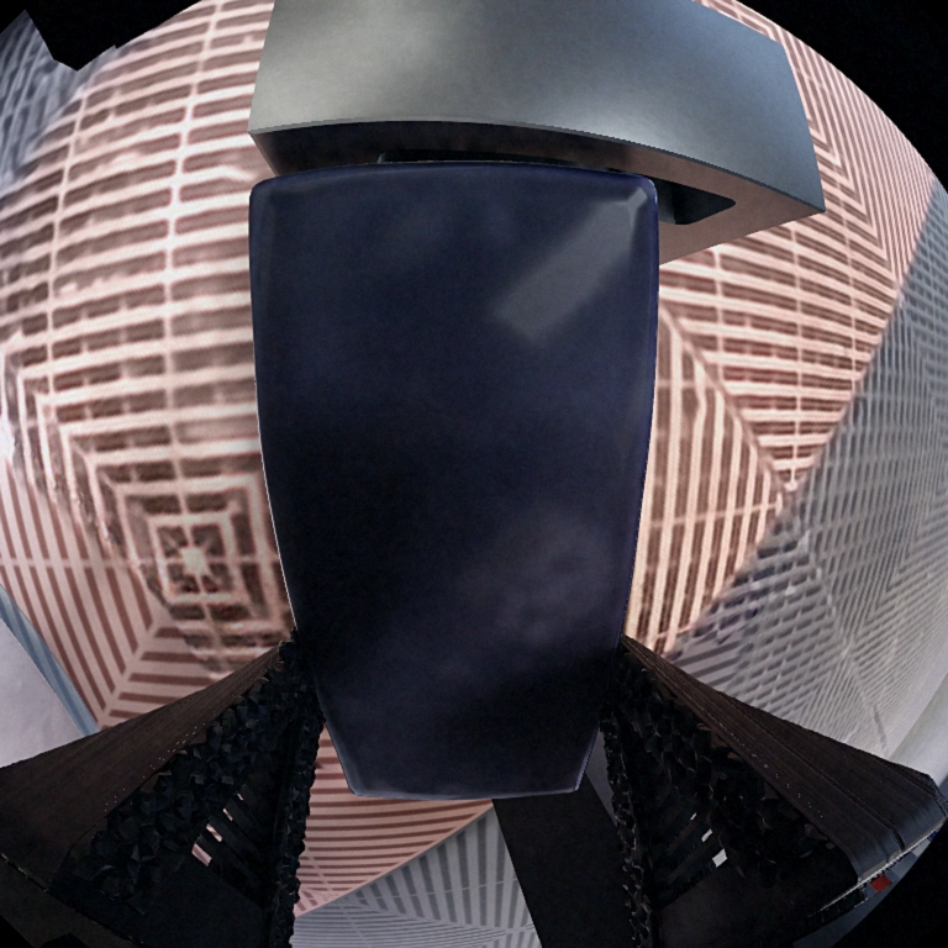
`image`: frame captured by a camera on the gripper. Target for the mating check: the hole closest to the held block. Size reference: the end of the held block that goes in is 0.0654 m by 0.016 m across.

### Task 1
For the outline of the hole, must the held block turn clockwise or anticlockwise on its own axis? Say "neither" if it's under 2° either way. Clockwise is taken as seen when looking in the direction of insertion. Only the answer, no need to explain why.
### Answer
Clockwise
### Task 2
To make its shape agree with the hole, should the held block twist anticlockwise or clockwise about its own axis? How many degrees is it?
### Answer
Clockwise, 8°
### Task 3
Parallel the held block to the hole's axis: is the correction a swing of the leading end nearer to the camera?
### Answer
No
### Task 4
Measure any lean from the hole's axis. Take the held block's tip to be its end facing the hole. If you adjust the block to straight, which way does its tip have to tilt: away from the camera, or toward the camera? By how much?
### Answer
Away from the camera, 6 degrees
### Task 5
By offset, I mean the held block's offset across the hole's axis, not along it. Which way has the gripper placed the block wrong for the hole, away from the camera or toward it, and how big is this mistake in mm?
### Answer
Toward the camera, 14 mm.
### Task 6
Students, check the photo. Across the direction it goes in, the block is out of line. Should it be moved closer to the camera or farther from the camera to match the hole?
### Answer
Farther
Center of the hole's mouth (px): (566, 185)
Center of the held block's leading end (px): (450, 169)
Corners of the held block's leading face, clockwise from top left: (248, 176), (654, 169), (622, 193), (282, 199)
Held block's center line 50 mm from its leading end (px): (453, 462)
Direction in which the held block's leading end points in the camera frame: [-0.01, -0.95, -0.32]
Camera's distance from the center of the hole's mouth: 9.2 cm
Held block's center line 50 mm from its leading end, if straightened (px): (455, 470)
